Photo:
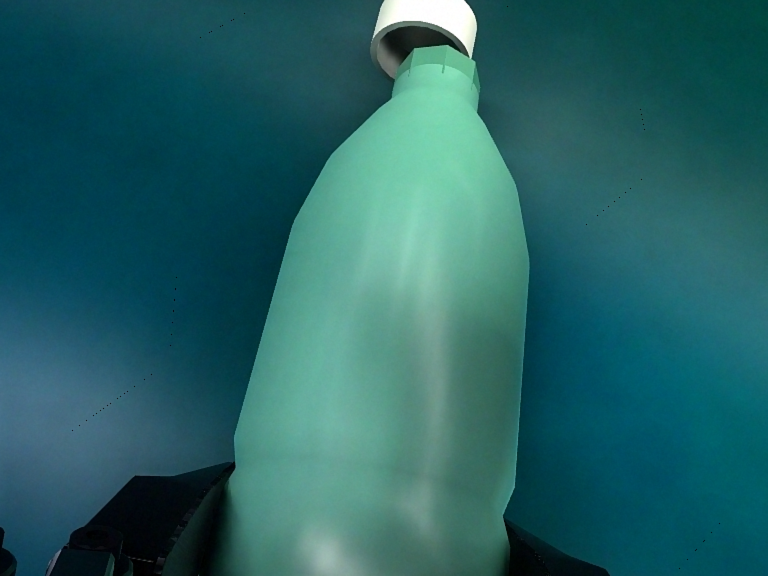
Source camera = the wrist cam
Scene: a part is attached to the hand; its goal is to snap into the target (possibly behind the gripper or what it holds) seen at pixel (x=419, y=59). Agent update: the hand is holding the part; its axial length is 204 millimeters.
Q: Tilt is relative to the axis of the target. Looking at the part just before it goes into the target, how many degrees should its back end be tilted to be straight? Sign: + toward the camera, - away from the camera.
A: -7°

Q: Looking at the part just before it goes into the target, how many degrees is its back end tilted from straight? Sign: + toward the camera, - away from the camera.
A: +7°

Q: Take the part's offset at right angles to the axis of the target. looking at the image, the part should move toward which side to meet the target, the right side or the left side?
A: the left side

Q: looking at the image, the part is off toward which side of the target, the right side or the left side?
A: the right side

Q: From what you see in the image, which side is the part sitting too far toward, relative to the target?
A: The right
